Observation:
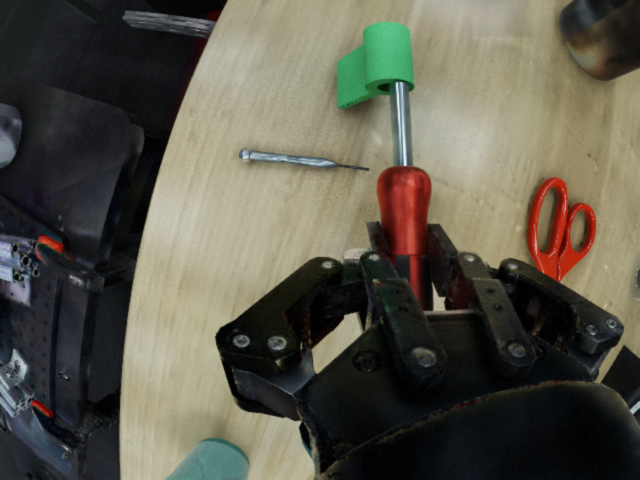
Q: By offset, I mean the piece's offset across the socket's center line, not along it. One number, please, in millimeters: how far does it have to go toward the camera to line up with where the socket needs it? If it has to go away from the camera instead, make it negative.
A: -7 mm
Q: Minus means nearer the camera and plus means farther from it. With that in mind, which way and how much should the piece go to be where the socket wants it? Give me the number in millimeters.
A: +7 mm
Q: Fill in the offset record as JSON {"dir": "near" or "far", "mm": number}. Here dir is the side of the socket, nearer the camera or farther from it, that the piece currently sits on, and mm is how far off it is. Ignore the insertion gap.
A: {"dir": "near", "mm": 7}
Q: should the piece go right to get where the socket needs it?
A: no
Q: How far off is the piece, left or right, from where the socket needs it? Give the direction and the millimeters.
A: 5 mm right
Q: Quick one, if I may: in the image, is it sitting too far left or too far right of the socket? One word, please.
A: right
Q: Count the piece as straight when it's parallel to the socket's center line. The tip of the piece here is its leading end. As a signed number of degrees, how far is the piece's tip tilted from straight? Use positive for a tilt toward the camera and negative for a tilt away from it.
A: -7°
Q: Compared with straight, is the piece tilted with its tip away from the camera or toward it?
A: It's tilted with its tip away from the camera.
